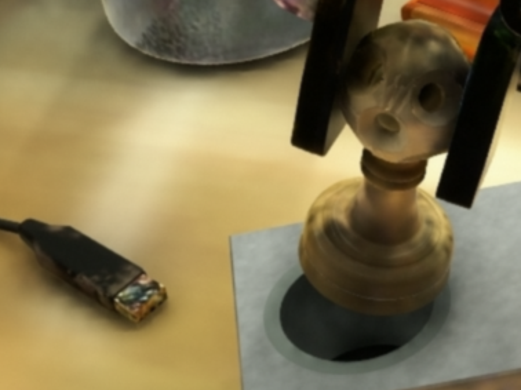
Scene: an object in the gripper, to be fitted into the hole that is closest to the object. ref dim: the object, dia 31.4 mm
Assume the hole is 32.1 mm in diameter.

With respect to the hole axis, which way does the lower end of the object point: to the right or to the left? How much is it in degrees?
Left, 15 degrees
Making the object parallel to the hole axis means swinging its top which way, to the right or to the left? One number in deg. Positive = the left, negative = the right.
15
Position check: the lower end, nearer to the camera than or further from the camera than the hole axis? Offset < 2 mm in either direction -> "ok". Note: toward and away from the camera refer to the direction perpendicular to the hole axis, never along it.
Further
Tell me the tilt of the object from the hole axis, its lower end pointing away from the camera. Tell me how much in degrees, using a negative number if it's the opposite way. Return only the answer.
8
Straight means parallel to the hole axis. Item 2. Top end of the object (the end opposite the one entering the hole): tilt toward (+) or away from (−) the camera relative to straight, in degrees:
8°
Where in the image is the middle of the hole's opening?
(356, 305)
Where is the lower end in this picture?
(374, 257)
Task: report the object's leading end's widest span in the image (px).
154 px
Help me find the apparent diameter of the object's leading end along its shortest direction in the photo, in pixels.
114 px
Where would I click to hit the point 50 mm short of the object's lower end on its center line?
(413, 72)
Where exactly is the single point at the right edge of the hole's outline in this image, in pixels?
(433, 290)
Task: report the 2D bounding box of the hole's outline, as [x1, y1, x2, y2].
[279, 252, 433, 361]
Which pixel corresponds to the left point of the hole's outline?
(279, 319)
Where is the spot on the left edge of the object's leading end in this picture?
(298, 258)
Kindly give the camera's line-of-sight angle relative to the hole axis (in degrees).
47 degrees
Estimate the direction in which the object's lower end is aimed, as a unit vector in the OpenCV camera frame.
[-0.10, 0.67, 0.73]
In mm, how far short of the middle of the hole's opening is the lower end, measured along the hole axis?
8.6 mm
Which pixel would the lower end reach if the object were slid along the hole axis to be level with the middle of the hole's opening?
(380, 287)
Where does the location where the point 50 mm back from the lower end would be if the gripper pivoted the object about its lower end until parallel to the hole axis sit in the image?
(337, 55)
